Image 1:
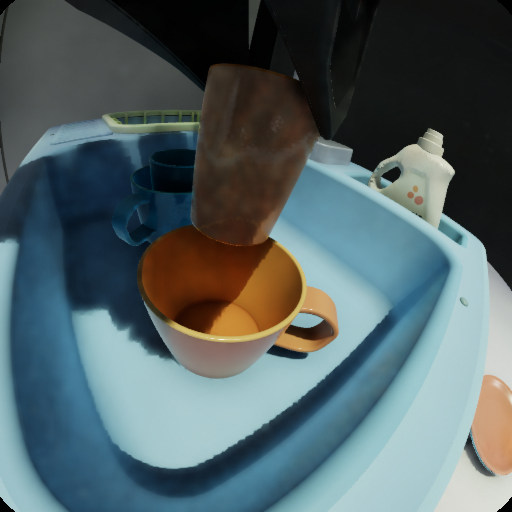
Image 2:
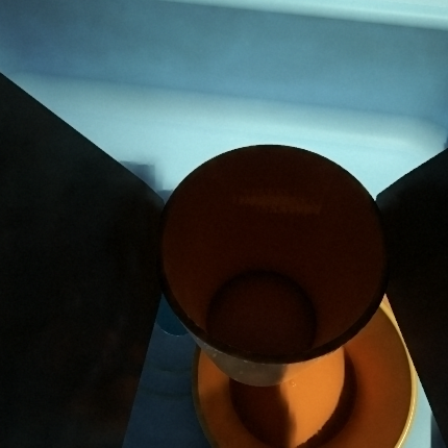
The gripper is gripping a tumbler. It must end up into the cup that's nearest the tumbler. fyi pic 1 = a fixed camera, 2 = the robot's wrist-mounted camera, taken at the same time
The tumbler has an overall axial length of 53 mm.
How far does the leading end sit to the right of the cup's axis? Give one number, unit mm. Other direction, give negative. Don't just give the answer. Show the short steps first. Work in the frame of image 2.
Leading end at x=260, y=325, cup at x=303, y=374
Gap along the axis ≈ 7.0 mm
Pushed straight in, it lands at x=260, y=329
Its miss has a component of 42.1 px to the left
Scale that way ≈ 3.82 px/mm
Offset = 42.1 / 3.82 = 11.0 mm
Answer: -11.0

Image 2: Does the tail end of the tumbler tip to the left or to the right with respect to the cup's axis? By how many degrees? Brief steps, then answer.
Leading end at x=260, y=325
50 mm back along its center line: x=271, y=248
If it were straight, that would be at x=266, y=284
The difference has a component of 6.3 px to the right
At about 5.76 px/mm, that's 6.3 / 5.76 = 1.1 mm
Its tail end leans asin(1.1 / 50) = 1° that way, so its leading end points to the left
Answer: 1 degree right

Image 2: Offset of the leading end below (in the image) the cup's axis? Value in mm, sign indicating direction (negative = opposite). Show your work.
Leading end at x=260, y=325, cup at x=303, y=374
Gap along the axis ≈ 7.0 mm
Pushed straight in, it lands at x=260, y=329
Its miss has a component of 45.6 px toward the top of the picture
Scale that way ≈ 3.93 px/mm
Offset = 45.6 / 3.93 = 11.6 mm
Answer: -11.6

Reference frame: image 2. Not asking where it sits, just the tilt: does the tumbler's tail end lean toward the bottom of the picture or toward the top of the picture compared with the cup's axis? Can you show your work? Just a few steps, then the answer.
Leading end at x=260, y=325
50 mm back along its center line: x=271, y=248
If it were straight, that would be at x=266, y=284
The difference has a component of 36.9 px toward the top of the picture
At about 5.63 px/mm, that's 36.9 / 5.63 = 6.6 mm
Its tail end leans asin(6.6 / 50) = 8° that way, so its leading end points toward the bottom of the picture
Answer: up
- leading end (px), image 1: x=230, y=225
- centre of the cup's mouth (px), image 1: x=223, y=266
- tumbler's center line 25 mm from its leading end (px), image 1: x=248, y=161
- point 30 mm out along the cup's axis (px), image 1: x=236, y=182
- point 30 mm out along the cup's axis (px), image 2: x=316, y=366
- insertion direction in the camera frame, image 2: [0.03, 0.35, 0.94]
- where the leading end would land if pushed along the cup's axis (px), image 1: x=227, y=240

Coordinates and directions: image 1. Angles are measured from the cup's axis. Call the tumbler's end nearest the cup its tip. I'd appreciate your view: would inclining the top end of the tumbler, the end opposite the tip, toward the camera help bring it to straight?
Yes

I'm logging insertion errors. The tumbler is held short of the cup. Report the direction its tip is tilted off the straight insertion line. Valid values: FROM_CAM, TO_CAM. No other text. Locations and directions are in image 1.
TO_CAM
